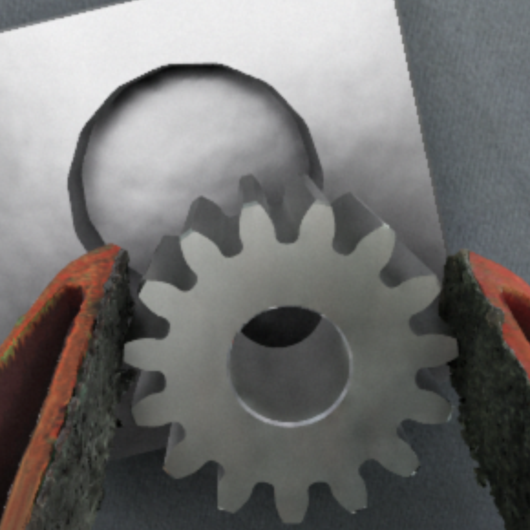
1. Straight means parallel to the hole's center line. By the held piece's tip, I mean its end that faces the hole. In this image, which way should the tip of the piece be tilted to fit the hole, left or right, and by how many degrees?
Left, 3 degrees
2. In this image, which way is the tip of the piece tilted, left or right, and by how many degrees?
Right, 3 degrees
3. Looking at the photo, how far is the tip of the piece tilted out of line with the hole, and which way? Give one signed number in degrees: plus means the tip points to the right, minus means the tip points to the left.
3°
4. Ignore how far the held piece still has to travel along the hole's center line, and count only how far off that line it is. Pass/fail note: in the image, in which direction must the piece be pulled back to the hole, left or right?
Left
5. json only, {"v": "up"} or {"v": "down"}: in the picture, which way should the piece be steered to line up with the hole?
{"v": "up"}
